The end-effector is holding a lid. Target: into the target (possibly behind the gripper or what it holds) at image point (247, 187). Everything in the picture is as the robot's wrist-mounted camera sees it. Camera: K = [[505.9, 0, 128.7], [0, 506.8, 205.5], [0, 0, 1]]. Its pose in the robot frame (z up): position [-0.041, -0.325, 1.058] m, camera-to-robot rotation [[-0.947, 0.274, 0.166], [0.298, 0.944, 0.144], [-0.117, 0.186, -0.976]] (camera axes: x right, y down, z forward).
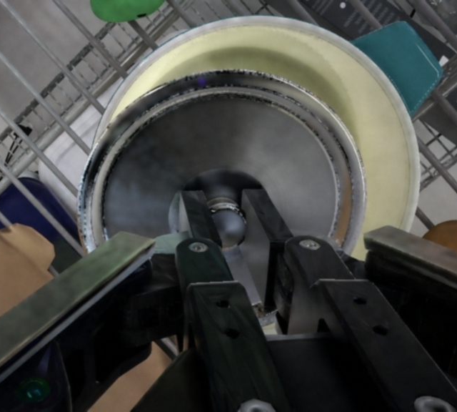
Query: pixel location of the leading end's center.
(218, 212)

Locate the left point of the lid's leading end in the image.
(96, 214)

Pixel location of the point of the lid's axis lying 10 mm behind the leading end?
(222, 224)

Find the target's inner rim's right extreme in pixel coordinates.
(413, 189)

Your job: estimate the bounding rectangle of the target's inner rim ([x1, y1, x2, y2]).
[94, 24, 413, 333]

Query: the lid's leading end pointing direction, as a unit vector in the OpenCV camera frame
[0.02, -0.39, 0.92]

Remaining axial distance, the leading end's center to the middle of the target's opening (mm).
Hard to tell from nearly end-on: roughly 10 to 31 mm. A look from the side would settle it.

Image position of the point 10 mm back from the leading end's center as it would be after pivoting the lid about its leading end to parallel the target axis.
(219, 218)

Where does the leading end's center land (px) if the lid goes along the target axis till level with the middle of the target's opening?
(215, 202)

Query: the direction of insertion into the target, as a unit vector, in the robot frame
[0.00, 0.00, -1.00]

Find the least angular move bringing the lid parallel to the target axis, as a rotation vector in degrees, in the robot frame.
[13, 2, 0]

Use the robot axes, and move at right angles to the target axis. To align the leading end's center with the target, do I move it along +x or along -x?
-x

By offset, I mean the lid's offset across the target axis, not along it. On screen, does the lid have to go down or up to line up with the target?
Up

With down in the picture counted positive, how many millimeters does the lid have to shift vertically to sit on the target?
-6.2 mm

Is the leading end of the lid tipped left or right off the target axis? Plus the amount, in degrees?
left, 5.6°

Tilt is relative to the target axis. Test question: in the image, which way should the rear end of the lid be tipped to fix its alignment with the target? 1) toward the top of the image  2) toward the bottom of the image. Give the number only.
1

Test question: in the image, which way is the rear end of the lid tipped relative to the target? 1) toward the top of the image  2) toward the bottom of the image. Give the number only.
2
